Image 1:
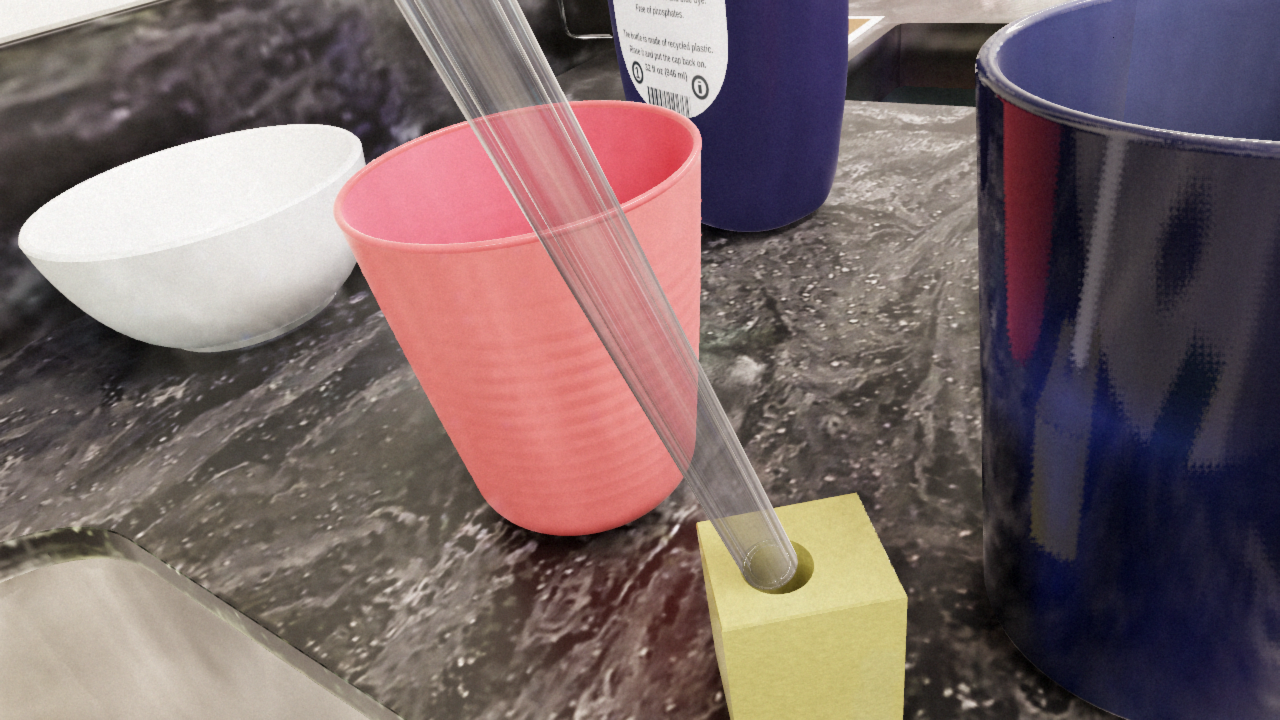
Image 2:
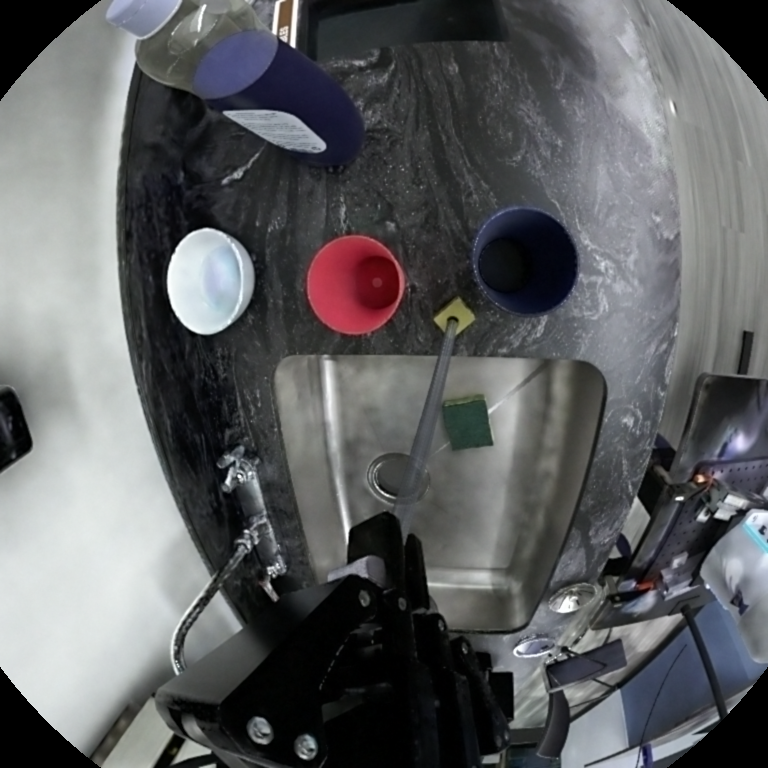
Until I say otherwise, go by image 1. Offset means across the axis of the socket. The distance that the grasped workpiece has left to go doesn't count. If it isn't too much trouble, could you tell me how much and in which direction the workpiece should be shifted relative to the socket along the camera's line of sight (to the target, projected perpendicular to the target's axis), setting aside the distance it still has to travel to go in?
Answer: 1 mm away from the camera
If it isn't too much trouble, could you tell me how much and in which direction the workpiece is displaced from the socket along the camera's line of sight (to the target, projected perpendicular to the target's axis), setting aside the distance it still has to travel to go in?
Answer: 1 mm toward the camera
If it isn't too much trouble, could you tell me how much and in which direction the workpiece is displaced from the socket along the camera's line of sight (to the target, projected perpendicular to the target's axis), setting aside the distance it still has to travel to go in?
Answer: 1 mm toward the camera
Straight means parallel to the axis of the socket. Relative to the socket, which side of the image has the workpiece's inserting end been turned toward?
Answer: Right
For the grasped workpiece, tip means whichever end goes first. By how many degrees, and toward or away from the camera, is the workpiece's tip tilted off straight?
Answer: 12 degrees, away from the camera.
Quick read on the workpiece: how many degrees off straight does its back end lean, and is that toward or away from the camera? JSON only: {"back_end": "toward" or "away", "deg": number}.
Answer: {"back_end": "toward", "deg": 12}
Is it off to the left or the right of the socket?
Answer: left
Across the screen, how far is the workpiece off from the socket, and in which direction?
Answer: 1 mm to the left
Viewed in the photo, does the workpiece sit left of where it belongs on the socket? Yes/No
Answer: Yes
